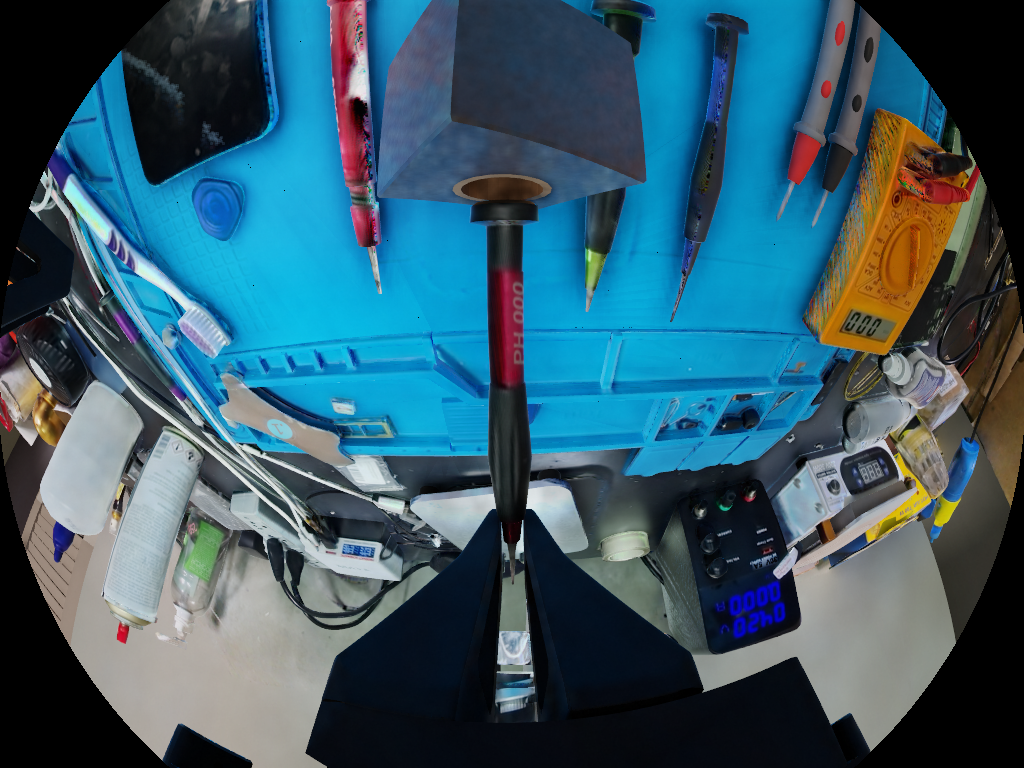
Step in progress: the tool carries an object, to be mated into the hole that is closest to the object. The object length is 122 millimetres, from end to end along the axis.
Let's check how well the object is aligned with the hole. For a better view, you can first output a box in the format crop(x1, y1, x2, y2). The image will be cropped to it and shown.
crop(310, 150, 610, 450)
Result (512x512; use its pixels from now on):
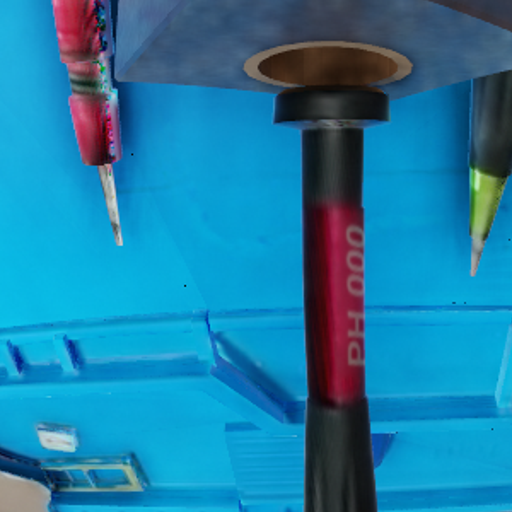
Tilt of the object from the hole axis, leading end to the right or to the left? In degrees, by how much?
Left, 1°
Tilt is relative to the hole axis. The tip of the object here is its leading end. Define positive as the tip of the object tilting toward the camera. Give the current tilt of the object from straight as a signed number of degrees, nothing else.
9
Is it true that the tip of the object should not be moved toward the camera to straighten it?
Yes
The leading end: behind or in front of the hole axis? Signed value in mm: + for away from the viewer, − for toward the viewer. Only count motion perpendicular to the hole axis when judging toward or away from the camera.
3.6
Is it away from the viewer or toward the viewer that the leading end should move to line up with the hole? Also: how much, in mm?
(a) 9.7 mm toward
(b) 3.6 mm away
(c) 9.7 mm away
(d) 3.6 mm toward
d
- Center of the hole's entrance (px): (327, 68)
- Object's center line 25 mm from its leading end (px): (334, 281)
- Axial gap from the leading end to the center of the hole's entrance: 1.8 mm
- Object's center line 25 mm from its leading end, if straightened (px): (331, 284)
